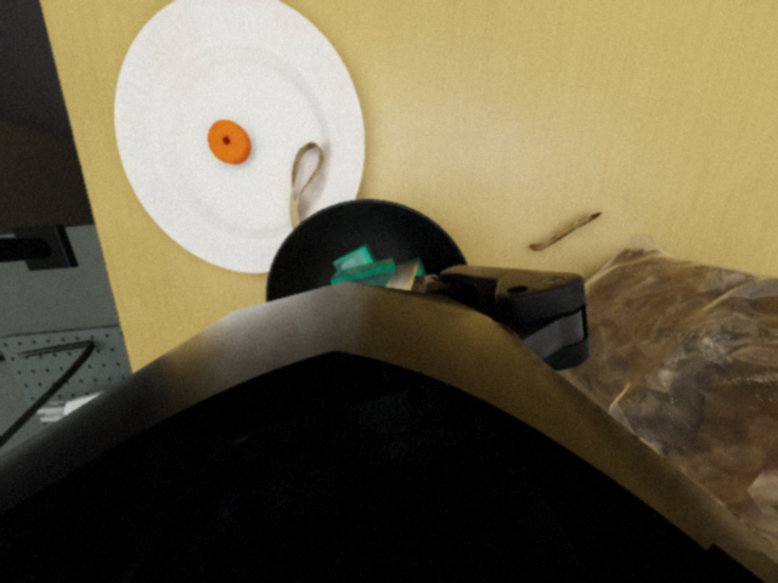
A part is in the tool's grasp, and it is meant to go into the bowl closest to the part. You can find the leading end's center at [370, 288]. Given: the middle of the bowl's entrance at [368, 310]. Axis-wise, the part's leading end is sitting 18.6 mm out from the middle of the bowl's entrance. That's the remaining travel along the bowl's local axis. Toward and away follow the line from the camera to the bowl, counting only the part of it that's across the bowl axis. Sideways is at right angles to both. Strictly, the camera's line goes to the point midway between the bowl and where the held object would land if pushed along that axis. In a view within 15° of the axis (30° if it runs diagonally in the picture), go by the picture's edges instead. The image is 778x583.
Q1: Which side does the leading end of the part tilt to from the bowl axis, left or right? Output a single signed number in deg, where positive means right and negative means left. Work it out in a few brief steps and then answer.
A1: Leading end at [370, 288]
10 mm back along its center line: [370, 292]
If it were straight, that would be at [368, 292]
The difference has a component of 1.5 px right
At about 1.48 px/mm, that's 1.5 / 1.48 = 1.0 mm
Its tail end leans asin(1.0 / 10) = 6° that way, so its leading end points left
Final answer: -6
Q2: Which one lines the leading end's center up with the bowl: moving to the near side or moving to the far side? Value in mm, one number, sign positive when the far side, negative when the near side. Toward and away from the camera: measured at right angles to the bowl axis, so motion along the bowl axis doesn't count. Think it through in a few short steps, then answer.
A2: Leading end at [370, 288], bowl at [368, 310]
Gap along the axis ≈ 18.6 mm
Pushed straight in, it lands at [372, 283]
Its miss has a component of 26.1 px to the near side
Scale that way ≈ 1.2 px/mm
Offset = 26.1 / 1.2 = 21.8 mm
Final answer: 21.8
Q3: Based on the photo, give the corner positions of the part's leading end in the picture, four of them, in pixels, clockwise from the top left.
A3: [335, 271], [392, 257], [403, 305], [349, 318]
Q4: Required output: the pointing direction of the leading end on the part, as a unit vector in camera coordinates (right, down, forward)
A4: [-0.06, -0.26, 0.96]
